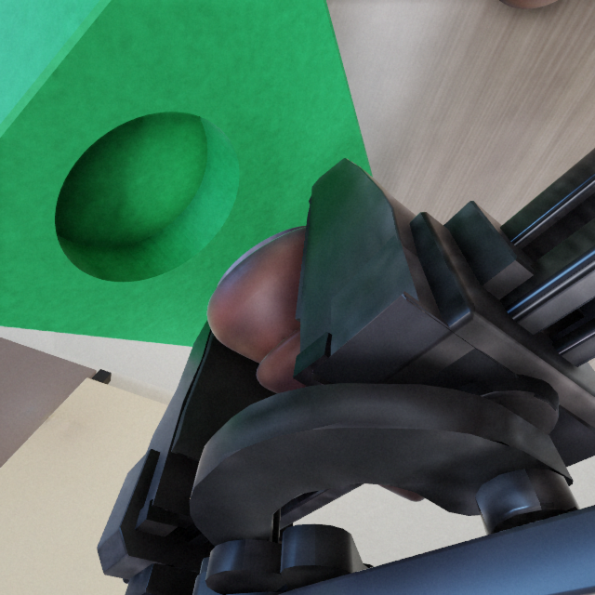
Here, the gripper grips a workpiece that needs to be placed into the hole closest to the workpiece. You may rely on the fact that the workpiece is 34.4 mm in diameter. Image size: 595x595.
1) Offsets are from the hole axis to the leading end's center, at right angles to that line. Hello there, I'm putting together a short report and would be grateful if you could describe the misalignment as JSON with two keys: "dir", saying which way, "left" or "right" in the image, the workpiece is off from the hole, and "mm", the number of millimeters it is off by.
{"dir": "right", "mm": 7.4}

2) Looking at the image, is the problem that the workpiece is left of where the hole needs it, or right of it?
It's right of it.

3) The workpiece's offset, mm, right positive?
7.4 mm

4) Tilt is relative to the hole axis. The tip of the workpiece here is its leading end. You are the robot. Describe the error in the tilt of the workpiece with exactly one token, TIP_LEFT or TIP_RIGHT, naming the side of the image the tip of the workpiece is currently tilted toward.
TIP_RIGHT

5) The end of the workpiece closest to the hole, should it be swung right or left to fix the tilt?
It should be swung left.

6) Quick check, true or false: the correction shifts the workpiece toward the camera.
True

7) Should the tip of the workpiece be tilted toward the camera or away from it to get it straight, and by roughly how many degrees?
Away from the camera, 3°

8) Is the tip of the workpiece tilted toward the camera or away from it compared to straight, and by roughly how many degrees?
Toward the camera, 3°

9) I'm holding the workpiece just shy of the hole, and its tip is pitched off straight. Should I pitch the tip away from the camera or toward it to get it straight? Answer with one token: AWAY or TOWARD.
AWAY
